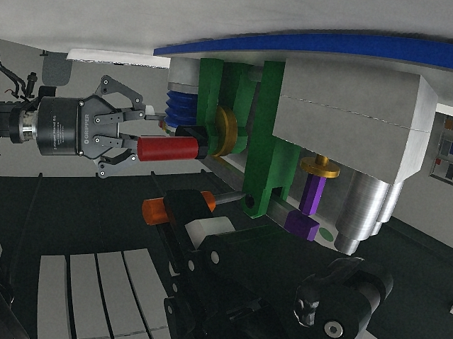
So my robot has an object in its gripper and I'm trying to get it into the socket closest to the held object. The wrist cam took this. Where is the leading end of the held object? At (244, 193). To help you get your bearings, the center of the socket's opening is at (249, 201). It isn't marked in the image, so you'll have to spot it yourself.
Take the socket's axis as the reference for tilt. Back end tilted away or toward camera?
toward
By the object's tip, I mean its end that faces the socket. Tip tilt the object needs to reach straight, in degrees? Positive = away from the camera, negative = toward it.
-9°
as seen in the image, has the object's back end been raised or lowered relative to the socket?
it's been lowered.
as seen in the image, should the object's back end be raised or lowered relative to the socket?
it should be raised.
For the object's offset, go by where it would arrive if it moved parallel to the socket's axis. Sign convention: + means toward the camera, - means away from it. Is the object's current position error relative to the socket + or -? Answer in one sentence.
The error is -.
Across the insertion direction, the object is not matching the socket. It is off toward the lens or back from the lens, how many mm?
Back from the lens, 3 mm.
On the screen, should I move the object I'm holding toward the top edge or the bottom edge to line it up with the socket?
bottom
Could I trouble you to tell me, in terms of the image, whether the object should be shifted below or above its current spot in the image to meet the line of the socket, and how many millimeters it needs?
Below, 6 mm
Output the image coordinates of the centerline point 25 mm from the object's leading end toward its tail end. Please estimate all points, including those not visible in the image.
(218, 199)
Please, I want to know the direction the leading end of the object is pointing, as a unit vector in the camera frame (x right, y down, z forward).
[0.71, 0.01, 0.70]
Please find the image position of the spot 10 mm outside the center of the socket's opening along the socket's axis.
(238, 203)
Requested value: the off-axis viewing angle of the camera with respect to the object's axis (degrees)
43
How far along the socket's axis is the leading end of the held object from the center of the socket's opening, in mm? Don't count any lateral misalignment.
1 mm
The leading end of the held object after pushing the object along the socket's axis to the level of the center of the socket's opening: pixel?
(245, 193)
